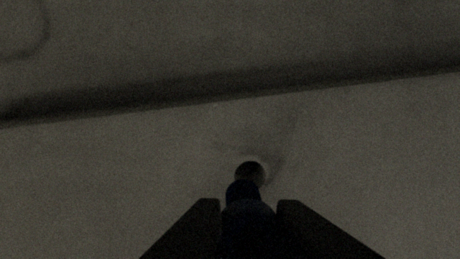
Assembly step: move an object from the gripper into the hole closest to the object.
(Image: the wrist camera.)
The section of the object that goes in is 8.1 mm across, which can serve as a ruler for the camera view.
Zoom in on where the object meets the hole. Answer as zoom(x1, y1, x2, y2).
zoom(150, 99, 310, 259)
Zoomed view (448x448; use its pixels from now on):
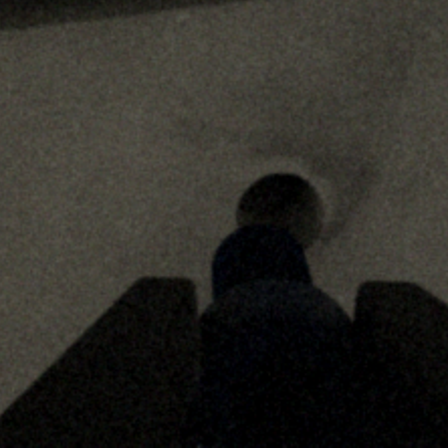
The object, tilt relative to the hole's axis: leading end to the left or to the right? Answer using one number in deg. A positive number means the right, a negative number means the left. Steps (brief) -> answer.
Leading end at [258, 267]
20 mm back along its center line: [272, 358]
If it were straight, that would be at [288, 360]
The difference has a component of 14.0 px to the left
At about 13.75 px/mm, that's 14.0 / 13.75 = 1.0 mm
Its back end leans asin(1.0 / 20) = 3° that way, so its leading end points to the right
So: 3
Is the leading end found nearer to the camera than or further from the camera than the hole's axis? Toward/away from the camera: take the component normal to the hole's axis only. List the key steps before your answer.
Leading end at [258, 267], hole at [280, 215]
Gap along the axis ≈ 25.6 mm
Pushed straight in, it lands at [231, 181]
Its miss has a component of 49.3 px nearer to the camera
Scale that way ≈ 9.32 px/mm
Offset = 49.3 / 9.32 = 5.3 mm
So: nearer
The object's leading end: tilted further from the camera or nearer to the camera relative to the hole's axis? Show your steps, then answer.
If it were straight, the object would be seen about 21° from end-on
It's seen about 19° from end-on
Its back end leans 21 - 19 = 2° nearer to the camera, so its leading end points further from the camera
So: further
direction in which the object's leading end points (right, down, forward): [-0.03, -0.21, 0.98]
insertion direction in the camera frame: [-0.09, -0.22, 0.97]
